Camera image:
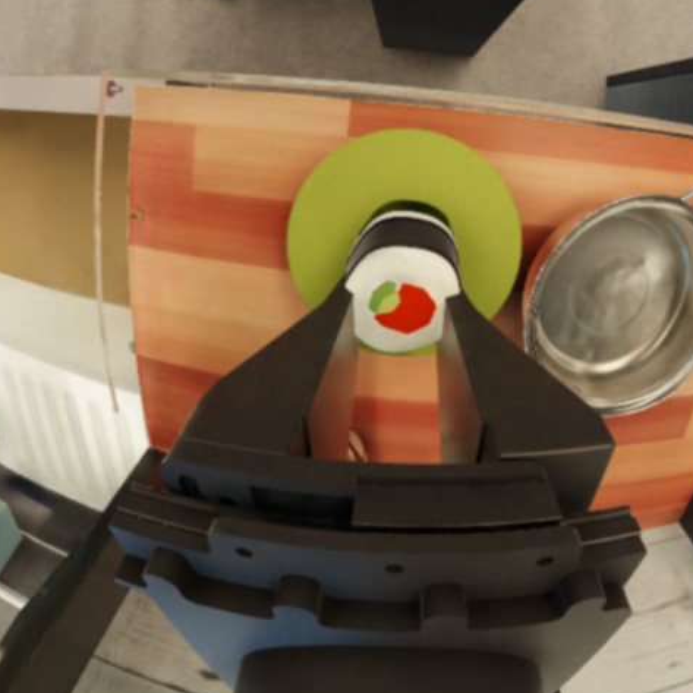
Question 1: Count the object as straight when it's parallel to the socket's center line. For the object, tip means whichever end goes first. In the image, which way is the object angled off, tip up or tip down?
Tip up
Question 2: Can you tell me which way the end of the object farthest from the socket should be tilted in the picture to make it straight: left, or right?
Right
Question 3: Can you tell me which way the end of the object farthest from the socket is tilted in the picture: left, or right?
Left
